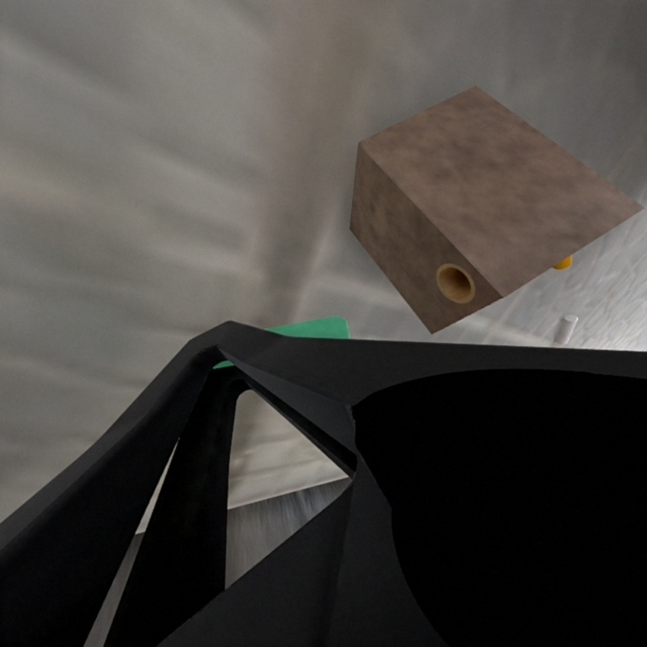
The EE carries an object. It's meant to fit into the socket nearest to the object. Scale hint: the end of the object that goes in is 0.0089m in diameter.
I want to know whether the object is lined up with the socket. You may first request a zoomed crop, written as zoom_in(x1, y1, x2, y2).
zoom_in(260, 130, 530, 400)
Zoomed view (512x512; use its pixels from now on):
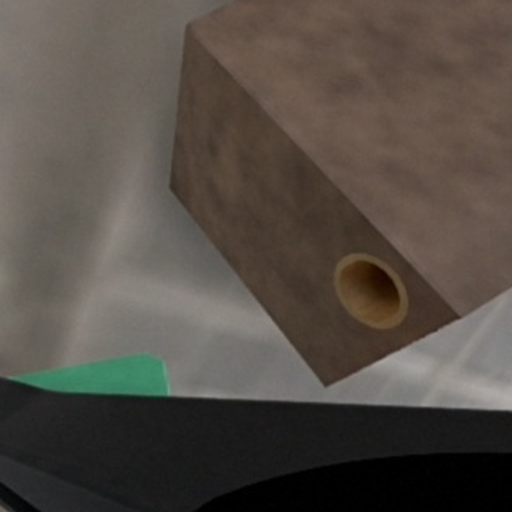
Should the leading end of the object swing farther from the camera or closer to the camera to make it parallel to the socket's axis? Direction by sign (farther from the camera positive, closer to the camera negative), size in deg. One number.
16
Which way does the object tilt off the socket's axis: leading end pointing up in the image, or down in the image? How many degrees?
Down, 21 degrees
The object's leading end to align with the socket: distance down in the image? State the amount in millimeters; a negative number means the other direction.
4.3
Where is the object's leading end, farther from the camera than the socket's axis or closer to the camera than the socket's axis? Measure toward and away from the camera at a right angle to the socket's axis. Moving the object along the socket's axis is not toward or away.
Farther
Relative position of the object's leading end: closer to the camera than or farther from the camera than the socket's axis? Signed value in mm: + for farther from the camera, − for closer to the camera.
4.0
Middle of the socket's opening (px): [367, 292]
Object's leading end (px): [166, 377]
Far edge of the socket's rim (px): [347, 303]
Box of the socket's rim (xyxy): [339, 260, 399, 322]
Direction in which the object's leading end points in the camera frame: [0.96, -0.18, -0.20]
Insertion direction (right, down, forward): [0.86, -0.50, 0.11]
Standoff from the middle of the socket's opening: 30.8 mm
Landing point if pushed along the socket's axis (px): [334, 277]
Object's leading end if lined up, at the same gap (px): [187, 401]
